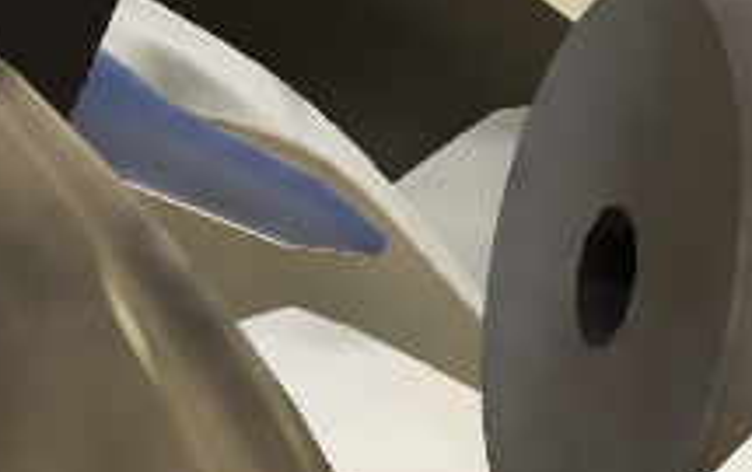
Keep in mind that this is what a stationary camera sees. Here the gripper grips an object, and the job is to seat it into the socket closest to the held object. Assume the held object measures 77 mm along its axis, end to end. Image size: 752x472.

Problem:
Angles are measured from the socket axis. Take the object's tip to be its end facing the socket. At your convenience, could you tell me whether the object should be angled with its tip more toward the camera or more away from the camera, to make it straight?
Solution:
Toward
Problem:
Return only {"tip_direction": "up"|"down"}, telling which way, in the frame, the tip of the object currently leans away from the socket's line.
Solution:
{"tip_direction": "down"}
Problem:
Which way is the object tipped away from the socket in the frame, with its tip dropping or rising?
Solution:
dropping
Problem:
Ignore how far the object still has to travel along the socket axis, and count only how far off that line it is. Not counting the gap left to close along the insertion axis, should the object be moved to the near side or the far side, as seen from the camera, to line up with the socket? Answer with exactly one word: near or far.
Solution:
far
